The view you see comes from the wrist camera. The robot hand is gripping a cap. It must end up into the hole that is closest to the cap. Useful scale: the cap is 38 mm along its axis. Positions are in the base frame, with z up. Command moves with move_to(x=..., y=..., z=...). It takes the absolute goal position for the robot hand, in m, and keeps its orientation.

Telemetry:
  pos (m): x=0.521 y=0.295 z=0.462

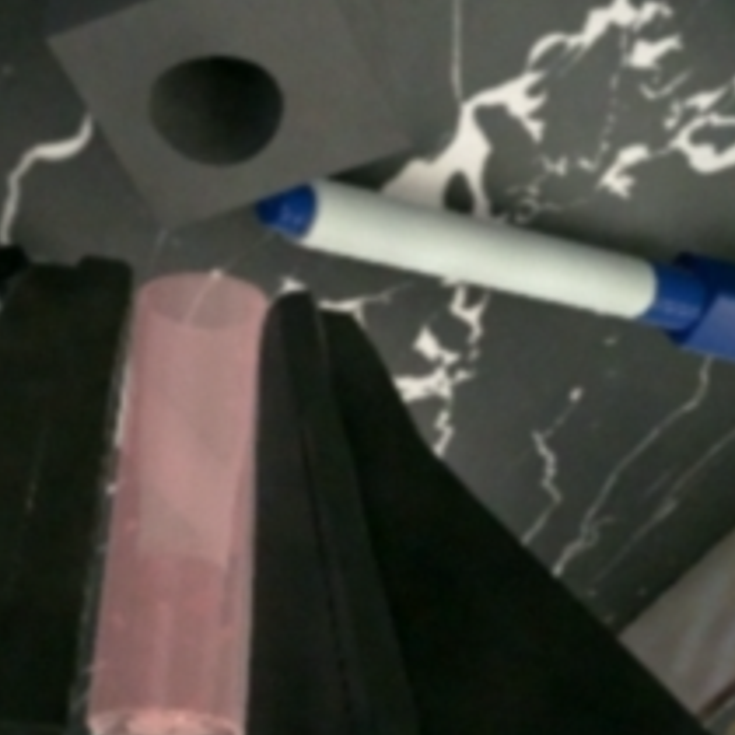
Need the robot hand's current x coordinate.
0.521 m
